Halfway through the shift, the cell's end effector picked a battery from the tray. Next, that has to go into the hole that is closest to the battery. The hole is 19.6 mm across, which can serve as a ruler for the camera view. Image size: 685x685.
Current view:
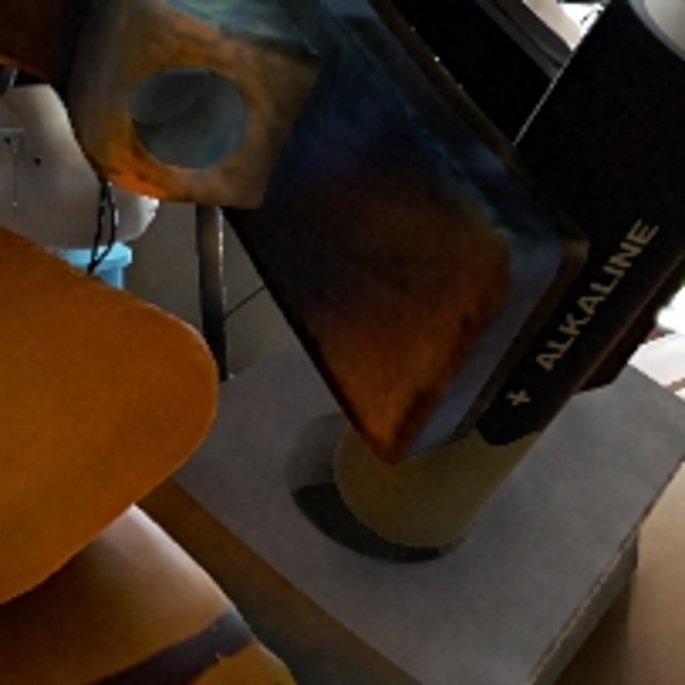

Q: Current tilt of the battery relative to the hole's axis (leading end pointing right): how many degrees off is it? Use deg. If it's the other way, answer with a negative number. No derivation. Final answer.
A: -7

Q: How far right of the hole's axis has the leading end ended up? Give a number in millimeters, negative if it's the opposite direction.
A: 1.8

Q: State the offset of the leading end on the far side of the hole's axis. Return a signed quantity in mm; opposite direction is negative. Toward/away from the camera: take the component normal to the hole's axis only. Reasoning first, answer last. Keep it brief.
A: Leading end at (399, 490), hole at (382, 482)
Gap along the axis ≈ 2.8 mm
Pushed straight in, it lands at (391, 509)
Its miss has a component of 20.8 px towards the camera
Scale that way ≈ 7.21 px/mm
Offset = 20.8 / 7.21 = 2.9 mm
So: -2.9

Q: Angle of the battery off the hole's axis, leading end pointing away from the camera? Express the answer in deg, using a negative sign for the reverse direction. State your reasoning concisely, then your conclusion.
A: If it were straight, the battery would be seen about 47° from end-on
It's seen about 41° from end-on
Its rear end leans 47 - 41 = 6° towards the camera, so its leading end points away from the camera
So: 6
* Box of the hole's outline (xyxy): [283, 411, 477, 563]
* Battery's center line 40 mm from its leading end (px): (625, 162)
